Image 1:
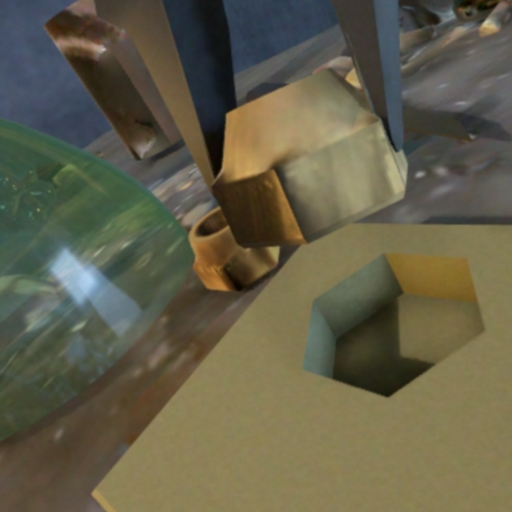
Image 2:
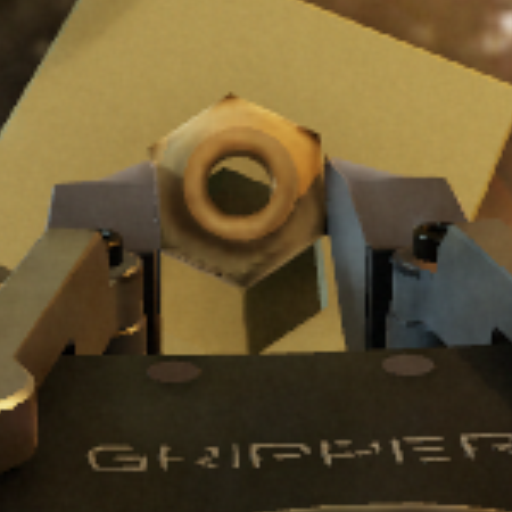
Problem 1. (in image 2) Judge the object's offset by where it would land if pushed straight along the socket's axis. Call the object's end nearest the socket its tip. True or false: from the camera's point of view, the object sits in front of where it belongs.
False

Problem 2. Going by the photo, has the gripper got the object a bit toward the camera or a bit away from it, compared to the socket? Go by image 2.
A bit away from the camera, 2.4 mm.

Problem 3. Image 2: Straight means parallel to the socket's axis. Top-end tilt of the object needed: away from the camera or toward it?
The top end needs tilting 14° away from the camera.

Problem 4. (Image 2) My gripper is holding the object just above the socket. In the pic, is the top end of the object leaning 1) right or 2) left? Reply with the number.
1
